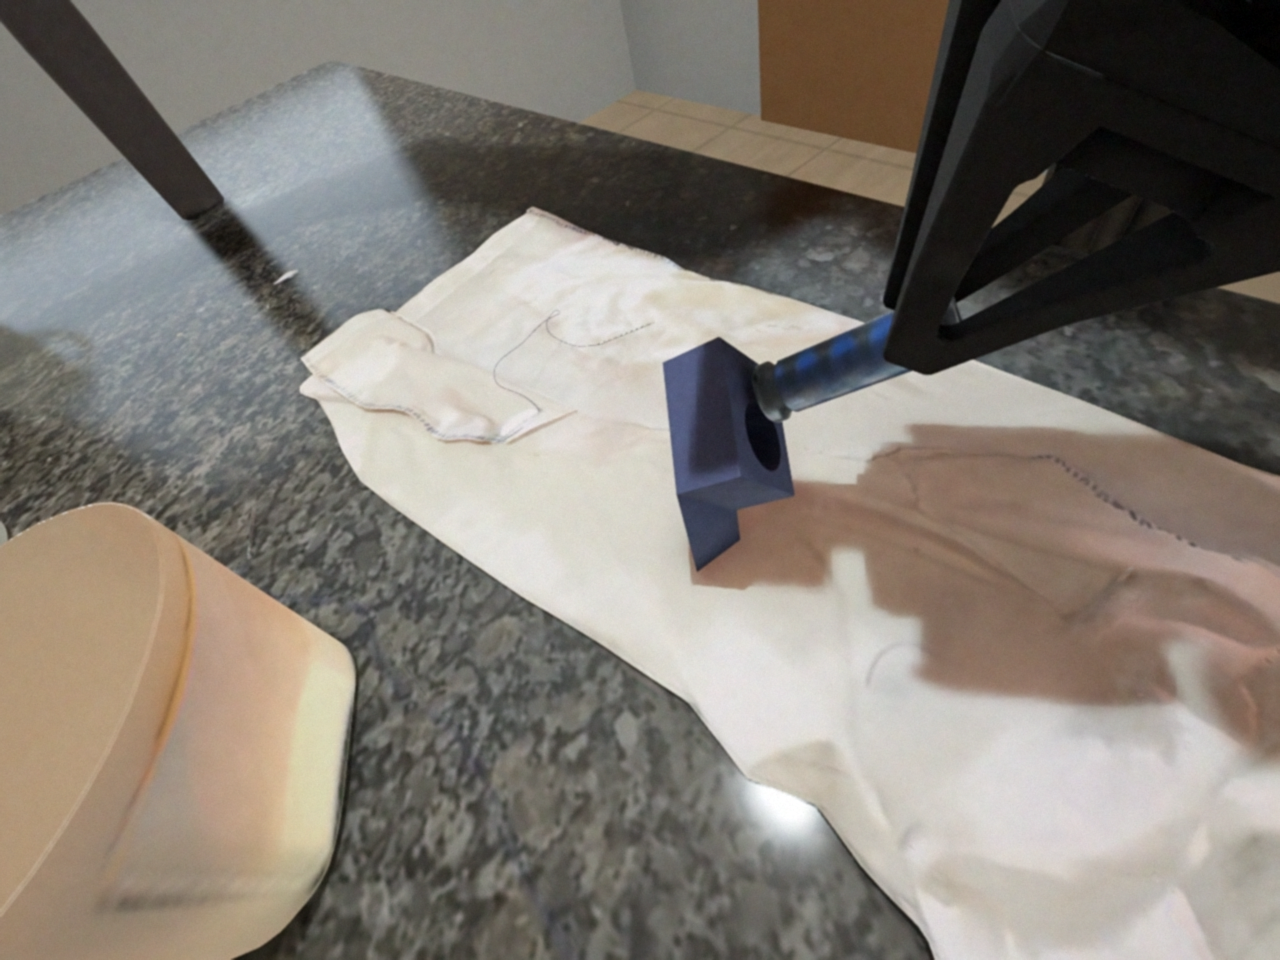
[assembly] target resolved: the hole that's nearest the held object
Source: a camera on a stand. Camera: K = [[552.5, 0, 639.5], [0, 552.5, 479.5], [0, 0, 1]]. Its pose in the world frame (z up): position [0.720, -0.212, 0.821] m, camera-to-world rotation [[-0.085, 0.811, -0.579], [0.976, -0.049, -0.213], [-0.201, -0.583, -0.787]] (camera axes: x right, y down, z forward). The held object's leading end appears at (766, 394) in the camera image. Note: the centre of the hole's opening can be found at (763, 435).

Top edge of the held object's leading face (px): (756, 365)
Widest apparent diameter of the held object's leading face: 61 px
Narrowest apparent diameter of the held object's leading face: 23 px
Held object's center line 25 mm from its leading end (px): (839, 365)
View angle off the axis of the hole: 67°
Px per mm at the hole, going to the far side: 1.2
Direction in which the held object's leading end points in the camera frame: [-0.76, 0.26, 0.59]
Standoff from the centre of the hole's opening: 2.8 mm
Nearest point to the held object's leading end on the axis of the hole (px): (771, 433)
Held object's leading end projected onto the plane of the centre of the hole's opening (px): (759, 397)
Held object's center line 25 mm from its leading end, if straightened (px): (840, 367)
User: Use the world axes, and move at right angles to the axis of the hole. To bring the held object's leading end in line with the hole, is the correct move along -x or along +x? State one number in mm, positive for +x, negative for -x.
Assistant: 13.6
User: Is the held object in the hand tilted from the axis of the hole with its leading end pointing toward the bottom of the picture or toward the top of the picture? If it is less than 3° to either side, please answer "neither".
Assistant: neither
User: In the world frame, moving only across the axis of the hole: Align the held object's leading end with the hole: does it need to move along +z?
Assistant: No
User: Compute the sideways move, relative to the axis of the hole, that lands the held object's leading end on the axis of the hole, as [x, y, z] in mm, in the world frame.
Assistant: [13.6, 0.8, -4.0]
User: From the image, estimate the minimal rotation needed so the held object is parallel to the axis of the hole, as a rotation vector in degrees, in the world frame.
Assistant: [-1, 0, -1]
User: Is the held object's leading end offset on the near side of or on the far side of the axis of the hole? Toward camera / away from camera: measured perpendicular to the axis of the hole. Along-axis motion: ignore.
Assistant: Far side
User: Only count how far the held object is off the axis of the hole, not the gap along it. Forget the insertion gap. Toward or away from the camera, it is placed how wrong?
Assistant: Too far away from the camera
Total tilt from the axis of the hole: 1°
